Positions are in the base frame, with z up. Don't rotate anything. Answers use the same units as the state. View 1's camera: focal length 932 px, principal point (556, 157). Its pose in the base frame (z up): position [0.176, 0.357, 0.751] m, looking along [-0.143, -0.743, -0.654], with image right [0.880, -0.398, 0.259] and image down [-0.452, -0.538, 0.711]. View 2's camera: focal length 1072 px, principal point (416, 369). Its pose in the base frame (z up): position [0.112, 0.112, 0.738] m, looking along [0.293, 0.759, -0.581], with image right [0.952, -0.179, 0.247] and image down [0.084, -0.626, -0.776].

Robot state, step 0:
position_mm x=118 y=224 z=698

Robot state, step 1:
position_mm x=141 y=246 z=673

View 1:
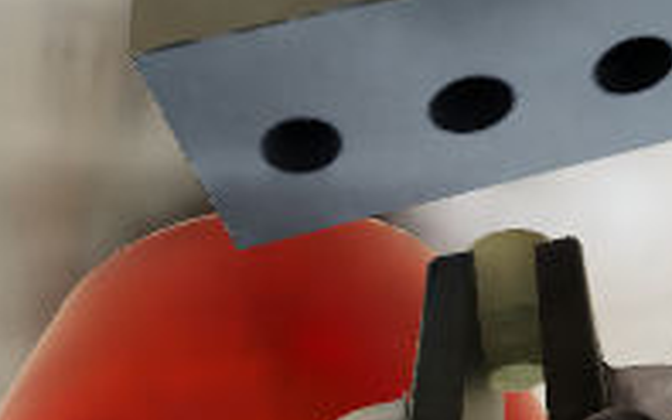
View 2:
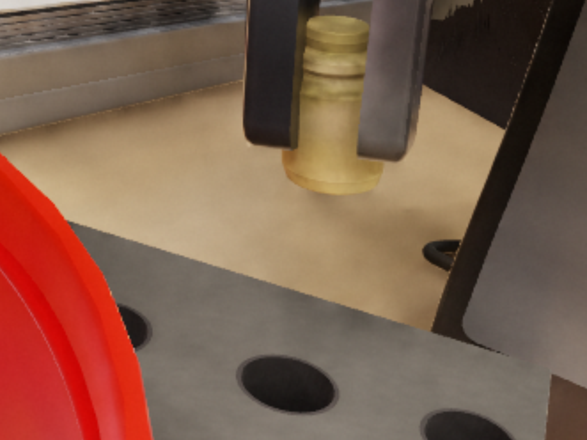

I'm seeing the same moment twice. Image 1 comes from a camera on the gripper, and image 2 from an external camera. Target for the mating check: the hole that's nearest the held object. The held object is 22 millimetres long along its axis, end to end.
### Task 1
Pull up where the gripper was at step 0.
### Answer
x=118 y=224 z=698
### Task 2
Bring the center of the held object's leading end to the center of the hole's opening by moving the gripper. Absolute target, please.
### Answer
x=141 y=243 z=637
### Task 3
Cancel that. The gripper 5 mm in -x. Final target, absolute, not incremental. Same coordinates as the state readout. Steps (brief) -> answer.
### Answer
Now at x=141 y=246 z=673
Move by x=-5 y=0 z=0
x: 141 - 5 = 136
y: 246 + 0 = 246
z: 673 + 0 = 673
So: x=136 y=246 z=673
